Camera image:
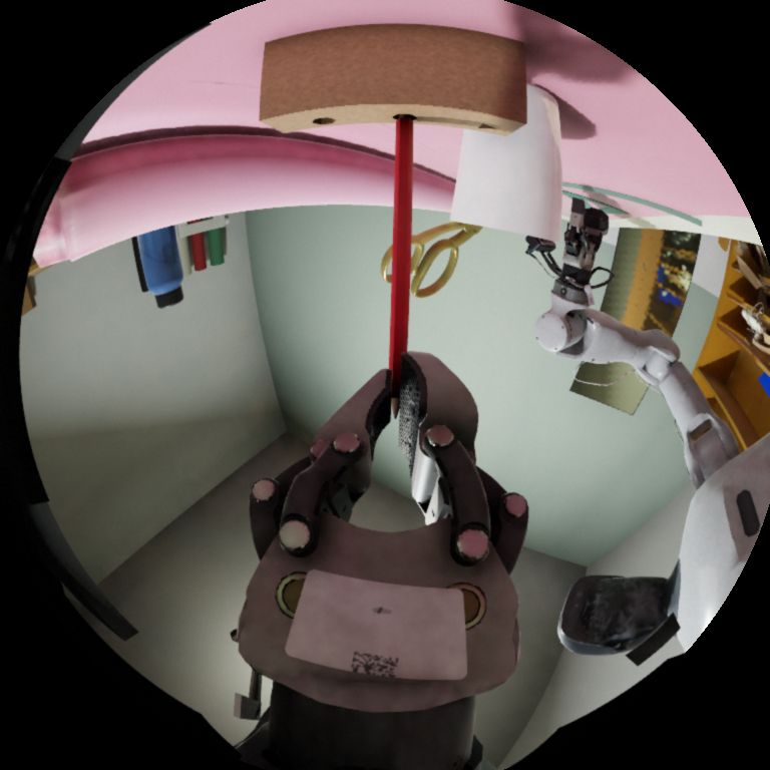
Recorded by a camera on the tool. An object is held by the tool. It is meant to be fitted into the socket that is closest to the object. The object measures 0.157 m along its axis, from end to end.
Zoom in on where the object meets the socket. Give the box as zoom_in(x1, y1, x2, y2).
zoom_in(360, 80, 470, 190)
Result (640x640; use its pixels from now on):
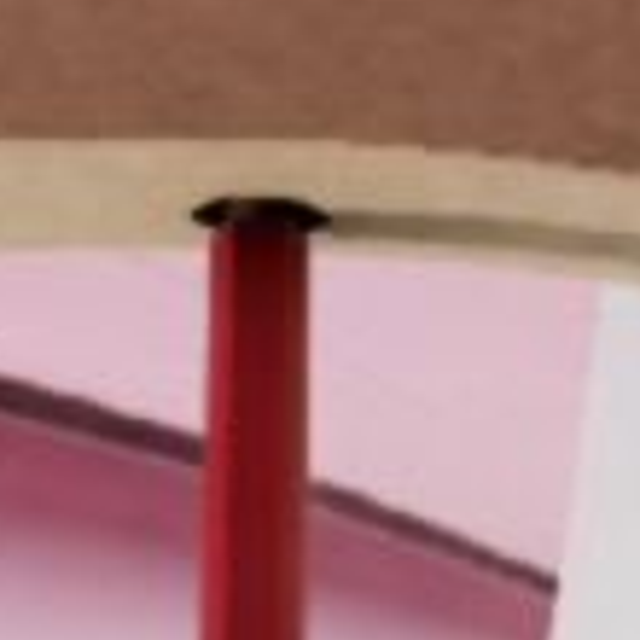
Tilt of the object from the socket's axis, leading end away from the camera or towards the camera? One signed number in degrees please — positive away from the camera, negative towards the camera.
18
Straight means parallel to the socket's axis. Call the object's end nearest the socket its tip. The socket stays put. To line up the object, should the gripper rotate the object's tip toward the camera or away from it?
Rotate the tip 18° toward the camera.
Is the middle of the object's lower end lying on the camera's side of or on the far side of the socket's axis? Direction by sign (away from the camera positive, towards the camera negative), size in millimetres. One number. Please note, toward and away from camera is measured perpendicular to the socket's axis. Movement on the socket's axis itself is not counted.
2
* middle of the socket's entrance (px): (261, 217)
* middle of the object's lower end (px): (259, 239)
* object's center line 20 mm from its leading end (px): (256, 412)
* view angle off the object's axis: 54°
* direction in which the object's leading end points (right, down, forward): [0.03, -0.95, -0.31]
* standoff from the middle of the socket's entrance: 2 mm
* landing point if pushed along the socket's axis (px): (259, 222)
